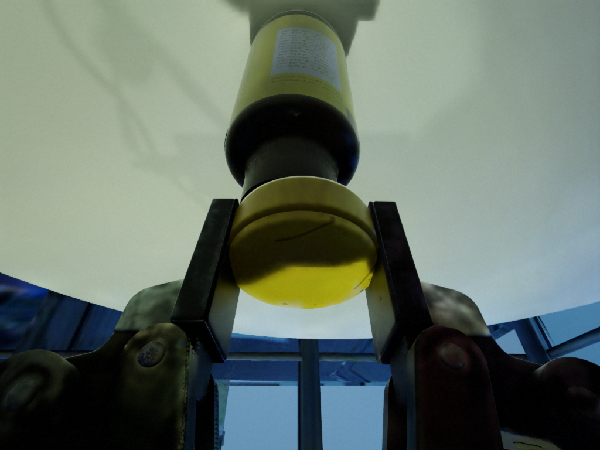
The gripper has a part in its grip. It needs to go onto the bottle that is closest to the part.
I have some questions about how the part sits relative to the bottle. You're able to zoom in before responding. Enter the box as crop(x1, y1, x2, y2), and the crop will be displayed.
crop(150, 100, 420, 370)
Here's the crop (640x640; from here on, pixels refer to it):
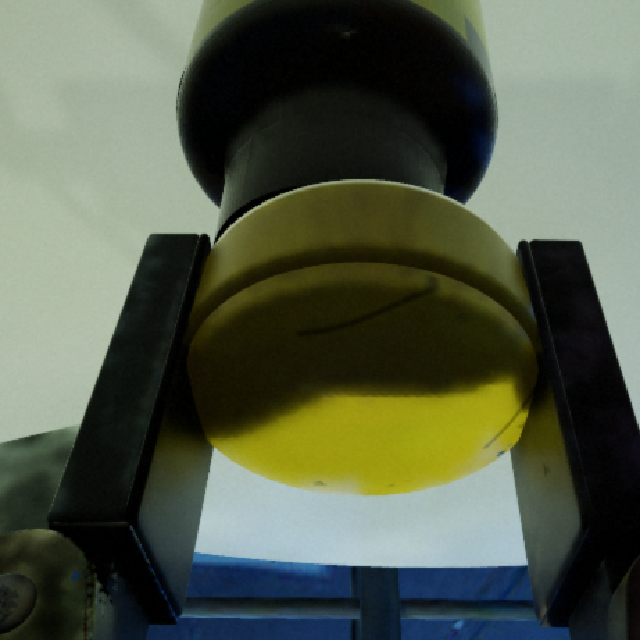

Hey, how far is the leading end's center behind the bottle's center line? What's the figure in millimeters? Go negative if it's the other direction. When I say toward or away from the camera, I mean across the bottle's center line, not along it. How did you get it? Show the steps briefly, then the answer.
Leading end at (362, 311), bottle at (330, 271)
Gap along the axis ≈ 8.6 mm
Pushed straight on, it lands at (362, 259)
Its miss has a component of 12.9 px toward the viewer
Scale that way ≈ 4.88 px/mm
Offset = 12.9 / 4.88 = 2.6 mm
Final answer: -2.6

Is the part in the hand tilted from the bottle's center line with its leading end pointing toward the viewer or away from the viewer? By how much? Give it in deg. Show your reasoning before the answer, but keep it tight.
If it were straight, the part would be seen about 54° from end-on
It's seen about 47° from end-on
Its rear end leans 54 - 47 = 7° toward the viewer, so its leading end points away from the viewer
Final answer: away, 7°

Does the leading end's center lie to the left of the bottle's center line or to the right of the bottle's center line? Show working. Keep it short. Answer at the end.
Leading end at (362, 311), bottle at (330, 271)
Gap along the axis ≈ 8.6 mm
Pushed straight on, it lands at (362, 259)
Its miss has a component of 31.4 px to the right
Scale that way ≈ 7.53 px/mm
Offset = 31.4 / 7.53 = 4.2 mm
Final answer: right

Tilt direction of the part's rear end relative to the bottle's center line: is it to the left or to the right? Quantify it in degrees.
0°

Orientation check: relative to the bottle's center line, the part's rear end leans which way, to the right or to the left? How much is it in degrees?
0°
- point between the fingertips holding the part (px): (362, 289)
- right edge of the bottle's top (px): (449, 274)
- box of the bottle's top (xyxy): [211, 183, 448, 338]
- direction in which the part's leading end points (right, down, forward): [0.02, -0.71, 0.70]
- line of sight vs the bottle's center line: 50°
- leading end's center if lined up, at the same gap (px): (328, 323)
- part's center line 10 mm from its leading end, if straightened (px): (361, 381)
